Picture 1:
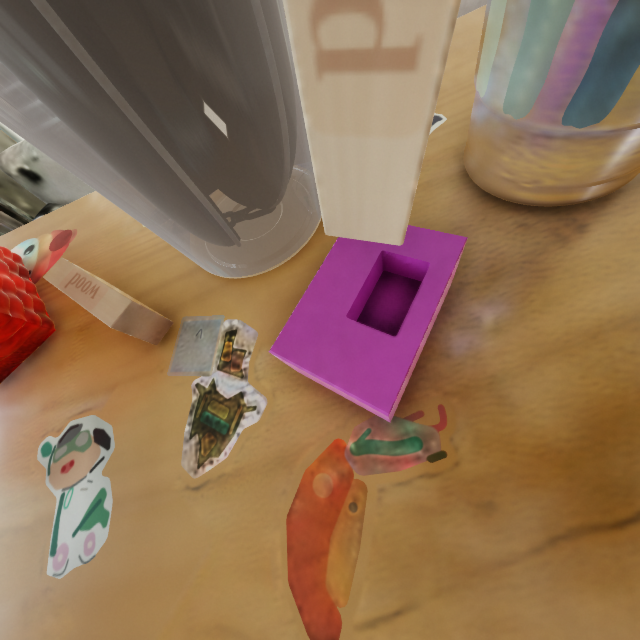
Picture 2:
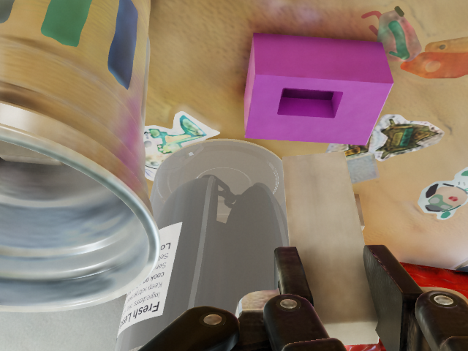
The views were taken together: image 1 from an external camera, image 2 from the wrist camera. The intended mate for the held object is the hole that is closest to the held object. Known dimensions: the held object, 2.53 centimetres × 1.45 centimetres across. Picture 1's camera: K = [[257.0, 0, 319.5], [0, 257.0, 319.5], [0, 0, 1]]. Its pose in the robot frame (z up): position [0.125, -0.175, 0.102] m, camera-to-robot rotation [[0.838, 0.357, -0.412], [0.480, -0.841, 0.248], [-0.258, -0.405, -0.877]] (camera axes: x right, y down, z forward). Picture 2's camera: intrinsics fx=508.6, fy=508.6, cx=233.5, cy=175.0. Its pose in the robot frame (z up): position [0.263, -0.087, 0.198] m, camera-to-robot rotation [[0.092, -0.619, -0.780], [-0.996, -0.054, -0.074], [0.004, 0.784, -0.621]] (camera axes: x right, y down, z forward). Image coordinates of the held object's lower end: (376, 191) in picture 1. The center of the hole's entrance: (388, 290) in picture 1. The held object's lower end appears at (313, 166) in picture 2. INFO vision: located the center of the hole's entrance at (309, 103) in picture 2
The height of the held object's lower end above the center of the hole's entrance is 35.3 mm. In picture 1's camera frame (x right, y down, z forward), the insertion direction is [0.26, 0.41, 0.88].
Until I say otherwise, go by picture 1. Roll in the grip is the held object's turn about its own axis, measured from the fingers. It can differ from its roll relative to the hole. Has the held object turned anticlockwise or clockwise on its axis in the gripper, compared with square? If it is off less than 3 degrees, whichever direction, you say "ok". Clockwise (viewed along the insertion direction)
Anticlockwise
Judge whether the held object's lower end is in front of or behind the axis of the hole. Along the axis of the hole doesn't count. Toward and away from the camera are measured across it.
Behind
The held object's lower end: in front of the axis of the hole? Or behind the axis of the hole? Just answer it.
Behind
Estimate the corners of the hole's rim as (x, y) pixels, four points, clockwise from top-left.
(381, 250), (431, 262), (395, 337), (345, 317)
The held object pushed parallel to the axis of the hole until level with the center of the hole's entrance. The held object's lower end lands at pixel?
(383, 284)
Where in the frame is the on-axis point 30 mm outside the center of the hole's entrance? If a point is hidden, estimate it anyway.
(384, 218)
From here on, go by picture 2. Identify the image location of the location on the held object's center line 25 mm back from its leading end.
(320, 211)
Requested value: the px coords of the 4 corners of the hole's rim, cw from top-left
(282, 87), (343, 91), (334, 118), (276, 114)
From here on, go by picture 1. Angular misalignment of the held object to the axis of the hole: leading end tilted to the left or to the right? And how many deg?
Left, 7 degrees
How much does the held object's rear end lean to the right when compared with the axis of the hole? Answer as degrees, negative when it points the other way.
7
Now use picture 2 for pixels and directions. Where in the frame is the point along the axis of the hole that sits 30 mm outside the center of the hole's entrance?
(316, 153)
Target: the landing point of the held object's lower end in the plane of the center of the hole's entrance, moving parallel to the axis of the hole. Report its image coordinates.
(305, 106)
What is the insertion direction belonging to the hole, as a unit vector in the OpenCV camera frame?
[0.00, -0.78, 0.62]
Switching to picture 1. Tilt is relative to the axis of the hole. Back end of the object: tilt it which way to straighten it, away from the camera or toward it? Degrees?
Away from the camera, 2°
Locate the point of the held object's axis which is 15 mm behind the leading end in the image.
(382, 105)
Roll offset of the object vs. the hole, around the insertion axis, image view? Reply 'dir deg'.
ccw 13
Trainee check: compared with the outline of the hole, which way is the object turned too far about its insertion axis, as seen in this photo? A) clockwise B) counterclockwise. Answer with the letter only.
B
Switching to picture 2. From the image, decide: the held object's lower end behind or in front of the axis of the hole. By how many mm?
Behind, 2 mm
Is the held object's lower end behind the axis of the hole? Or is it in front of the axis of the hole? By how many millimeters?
Behind, 2 mm
